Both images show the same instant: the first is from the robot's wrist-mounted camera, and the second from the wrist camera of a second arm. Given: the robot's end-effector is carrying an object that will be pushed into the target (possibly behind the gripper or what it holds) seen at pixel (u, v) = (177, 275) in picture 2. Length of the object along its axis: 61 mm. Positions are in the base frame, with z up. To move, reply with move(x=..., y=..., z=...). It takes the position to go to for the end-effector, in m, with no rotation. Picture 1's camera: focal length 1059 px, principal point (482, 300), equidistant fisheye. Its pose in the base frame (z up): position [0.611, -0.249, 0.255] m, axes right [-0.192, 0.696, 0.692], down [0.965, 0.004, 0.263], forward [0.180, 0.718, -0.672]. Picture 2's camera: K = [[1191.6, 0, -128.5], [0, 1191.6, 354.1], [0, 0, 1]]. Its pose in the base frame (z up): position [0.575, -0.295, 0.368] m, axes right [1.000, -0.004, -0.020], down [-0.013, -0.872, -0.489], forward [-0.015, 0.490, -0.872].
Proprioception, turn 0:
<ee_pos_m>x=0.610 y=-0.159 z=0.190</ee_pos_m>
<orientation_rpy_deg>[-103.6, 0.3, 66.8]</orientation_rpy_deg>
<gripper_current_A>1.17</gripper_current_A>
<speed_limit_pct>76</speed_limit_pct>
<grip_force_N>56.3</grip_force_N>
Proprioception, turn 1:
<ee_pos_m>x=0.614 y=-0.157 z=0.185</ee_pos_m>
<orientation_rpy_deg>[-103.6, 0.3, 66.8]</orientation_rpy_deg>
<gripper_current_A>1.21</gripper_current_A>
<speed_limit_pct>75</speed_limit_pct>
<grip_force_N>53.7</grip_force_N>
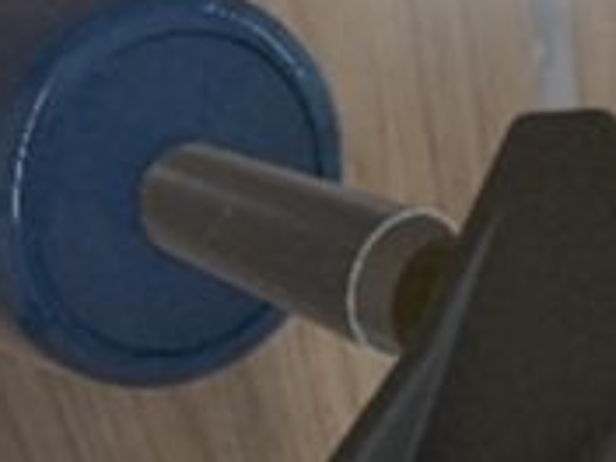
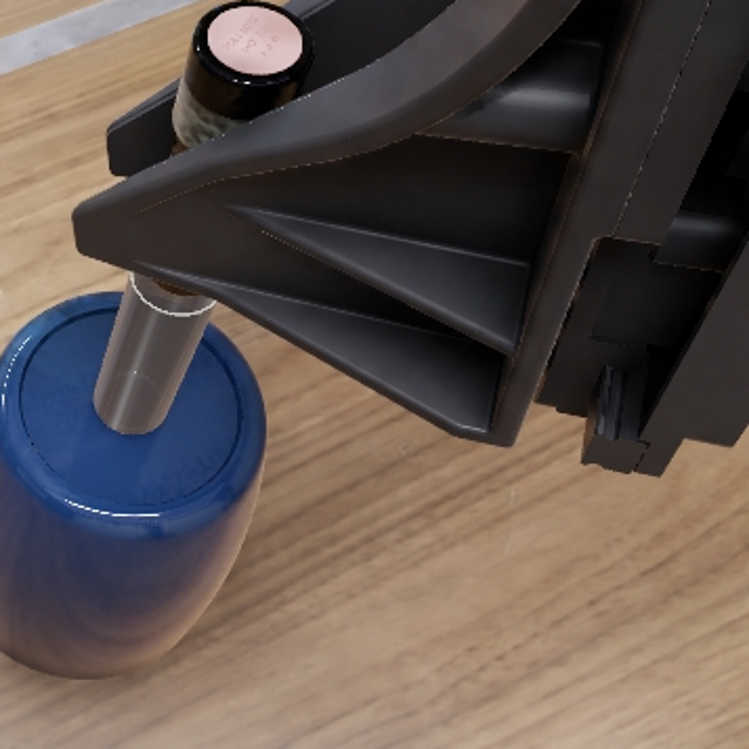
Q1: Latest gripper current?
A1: 1.21 A
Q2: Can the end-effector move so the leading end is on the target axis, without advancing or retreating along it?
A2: move(x=0.614, y=-0.155, z=0.185)
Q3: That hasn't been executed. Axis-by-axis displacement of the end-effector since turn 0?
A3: x=0.004 y=0.002 z=-0.005
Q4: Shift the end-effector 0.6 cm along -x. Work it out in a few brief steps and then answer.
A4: Now at x=0.614 y=-0.157 z=0.185
Move by x=-0.006 y=0.000 z=0.000
x: 0.614 - 0.006 = 0.608
y: -0.157 + 0.000 = -0.157
z: 0.185 + 0.000 = 0.185
=> move(x=0.608, y=-0.157, z=0.185)
